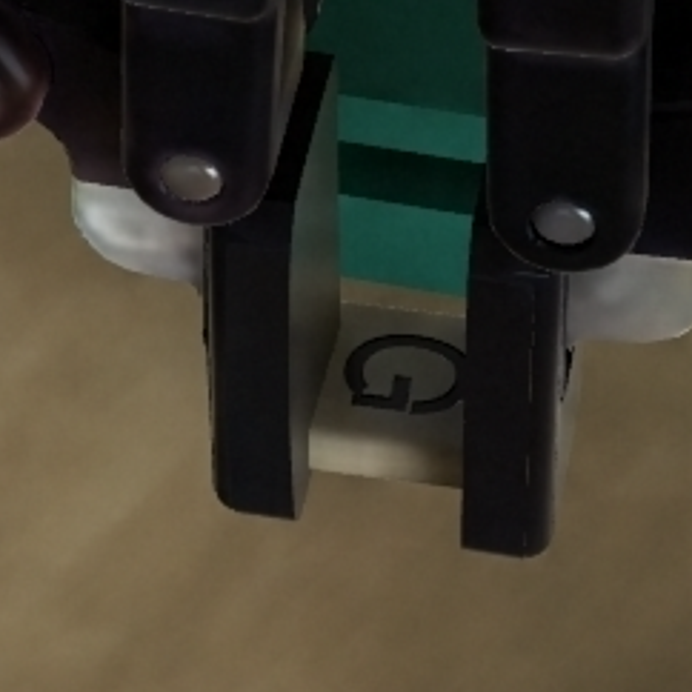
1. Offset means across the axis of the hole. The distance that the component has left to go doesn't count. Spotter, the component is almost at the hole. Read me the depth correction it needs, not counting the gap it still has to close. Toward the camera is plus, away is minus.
-6.7 mm
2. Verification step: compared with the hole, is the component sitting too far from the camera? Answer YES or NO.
NO
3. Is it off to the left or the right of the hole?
right
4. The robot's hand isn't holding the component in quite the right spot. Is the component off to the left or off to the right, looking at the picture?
It's off to the right.
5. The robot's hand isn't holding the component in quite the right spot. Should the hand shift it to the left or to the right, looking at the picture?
It should shift it to the left.
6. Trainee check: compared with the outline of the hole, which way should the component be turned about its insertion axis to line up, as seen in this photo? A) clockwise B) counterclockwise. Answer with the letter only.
A
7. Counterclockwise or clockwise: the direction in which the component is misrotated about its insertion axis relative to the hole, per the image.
counterclockwise
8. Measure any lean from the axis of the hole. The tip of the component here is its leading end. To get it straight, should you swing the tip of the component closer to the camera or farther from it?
closer
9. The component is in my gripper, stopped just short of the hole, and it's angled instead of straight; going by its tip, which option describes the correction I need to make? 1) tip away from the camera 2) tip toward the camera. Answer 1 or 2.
2
